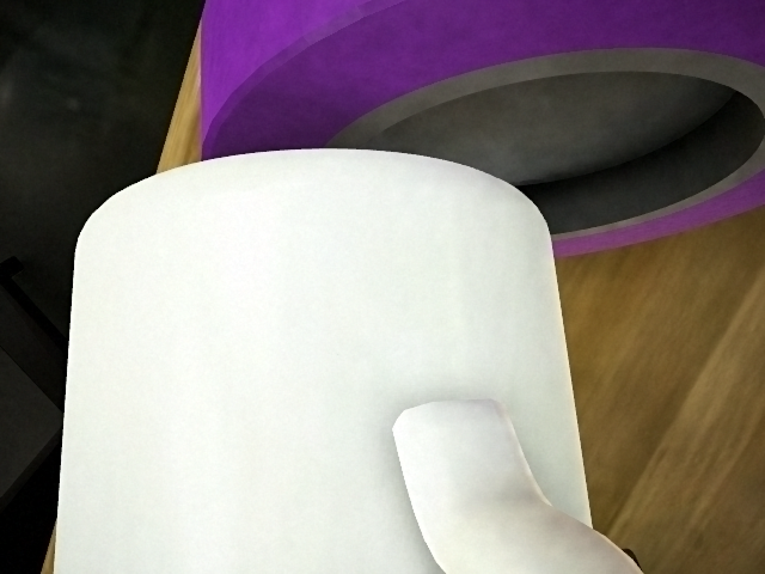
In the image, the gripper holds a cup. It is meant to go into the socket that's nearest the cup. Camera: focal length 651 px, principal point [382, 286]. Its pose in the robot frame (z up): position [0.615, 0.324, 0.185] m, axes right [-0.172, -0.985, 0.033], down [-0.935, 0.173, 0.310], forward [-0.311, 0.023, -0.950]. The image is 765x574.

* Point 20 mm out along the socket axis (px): [555, 295]
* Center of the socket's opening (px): [540, 180]

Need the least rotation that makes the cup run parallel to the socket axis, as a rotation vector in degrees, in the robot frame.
[0, 1, 0]

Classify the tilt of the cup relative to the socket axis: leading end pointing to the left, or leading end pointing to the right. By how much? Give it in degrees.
0°

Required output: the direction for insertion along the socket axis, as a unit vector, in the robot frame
[0.85, -0.10, -0.52]
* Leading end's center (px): [322, 222]
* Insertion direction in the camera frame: [-0.07, -0.97, 0.23]
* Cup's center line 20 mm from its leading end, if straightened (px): [329, 353]

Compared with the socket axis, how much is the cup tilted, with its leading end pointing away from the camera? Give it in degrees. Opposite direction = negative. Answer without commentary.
-1
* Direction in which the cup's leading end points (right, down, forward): [-0.06, -0.98, 0.21]
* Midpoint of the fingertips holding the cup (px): [338, 565]

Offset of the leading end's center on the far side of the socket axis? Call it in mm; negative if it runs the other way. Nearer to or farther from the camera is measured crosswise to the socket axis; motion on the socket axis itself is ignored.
-13.1

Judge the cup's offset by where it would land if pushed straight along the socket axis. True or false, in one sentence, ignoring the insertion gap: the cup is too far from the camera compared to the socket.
False, it is not too far from the camera.
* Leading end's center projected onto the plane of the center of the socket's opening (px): [320, 172]
